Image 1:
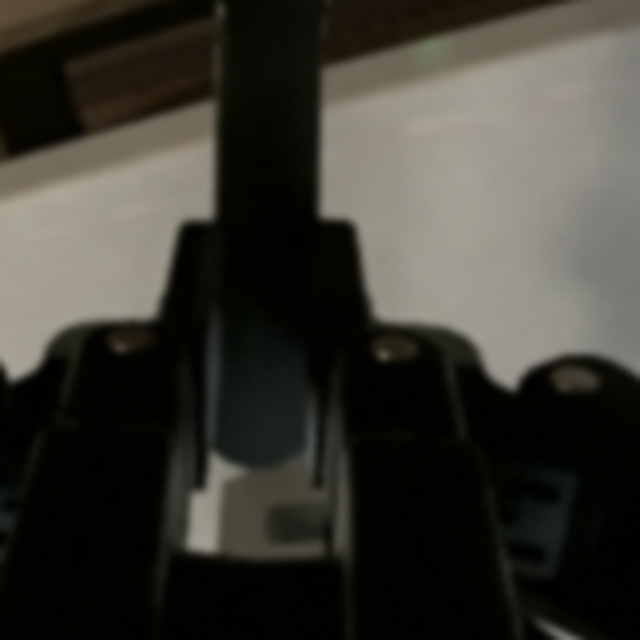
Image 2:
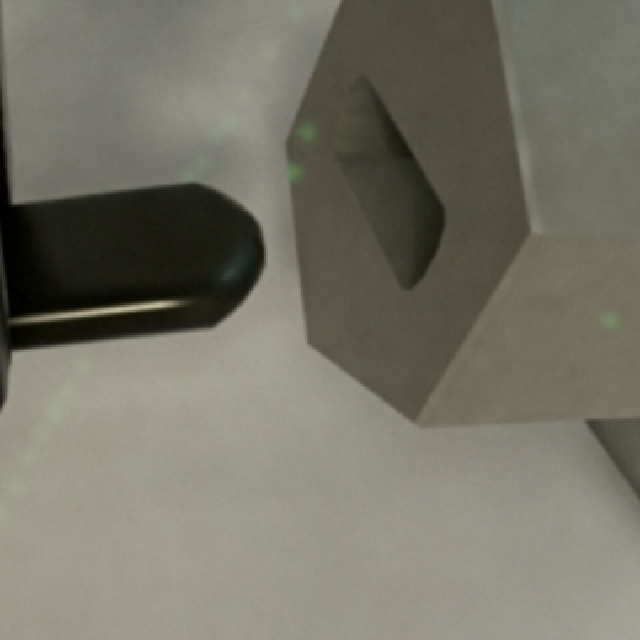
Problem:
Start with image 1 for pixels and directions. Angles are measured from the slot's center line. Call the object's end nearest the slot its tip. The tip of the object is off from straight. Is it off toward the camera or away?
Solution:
toward
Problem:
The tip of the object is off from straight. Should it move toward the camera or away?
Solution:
away
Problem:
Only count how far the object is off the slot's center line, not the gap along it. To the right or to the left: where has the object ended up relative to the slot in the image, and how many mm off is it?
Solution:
To the left, 9 mm
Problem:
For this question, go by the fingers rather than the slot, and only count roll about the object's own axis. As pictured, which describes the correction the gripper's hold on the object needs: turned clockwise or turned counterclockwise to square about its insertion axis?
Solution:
It needs to be turned clockwise.
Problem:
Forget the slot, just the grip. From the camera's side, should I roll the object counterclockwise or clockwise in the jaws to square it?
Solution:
clockwise
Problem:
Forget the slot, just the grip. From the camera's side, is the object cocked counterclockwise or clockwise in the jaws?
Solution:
counterclockwise
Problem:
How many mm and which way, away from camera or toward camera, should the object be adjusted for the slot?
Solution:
1 mm toward the camera.
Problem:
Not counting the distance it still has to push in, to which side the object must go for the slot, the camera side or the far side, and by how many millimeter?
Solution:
To the camera side, 1 mm.
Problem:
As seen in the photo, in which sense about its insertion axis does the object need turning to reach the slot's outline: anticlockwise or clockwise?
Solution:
clockwise
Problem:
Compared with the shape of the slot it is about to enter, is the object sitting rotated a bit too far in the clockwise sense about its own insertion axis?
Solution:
No
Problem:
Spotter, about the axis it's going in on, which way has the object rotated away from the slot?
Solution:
Counterclockwise
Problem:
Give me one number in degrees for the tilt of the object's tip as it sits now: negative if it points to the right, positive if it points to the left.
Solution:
+12°
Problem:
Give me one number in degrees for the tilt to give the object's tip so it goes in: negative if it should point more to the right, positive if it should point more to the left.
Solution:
-12°
